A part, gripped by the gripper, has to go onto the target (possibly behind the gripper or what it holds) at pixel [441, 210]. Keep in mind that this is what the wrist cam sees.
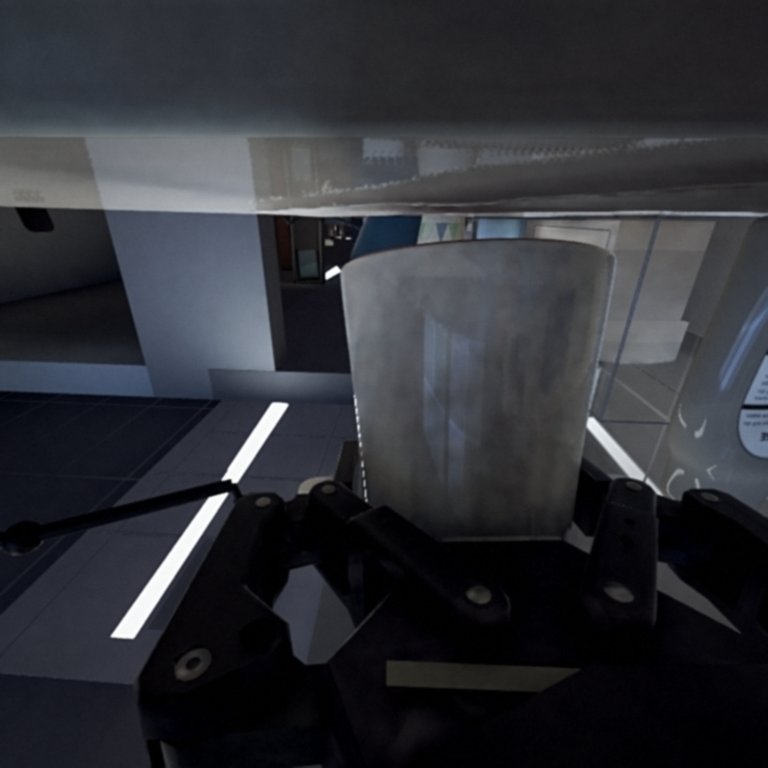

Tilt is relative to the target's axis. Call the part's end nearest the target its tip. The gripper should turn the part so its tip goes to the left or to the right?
So the tip goes to the right.
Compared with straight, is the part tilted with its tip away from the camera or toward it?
It's tilted with its tip away from the camera.
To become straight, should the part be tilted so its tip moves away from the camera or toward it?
It should be tilted so its tip moves toward the camera.
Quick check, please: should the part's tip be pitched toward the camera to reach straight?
Yes
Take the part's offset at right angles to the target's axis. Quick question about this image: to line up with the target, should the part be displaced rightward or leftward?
It should be displaced leftward.
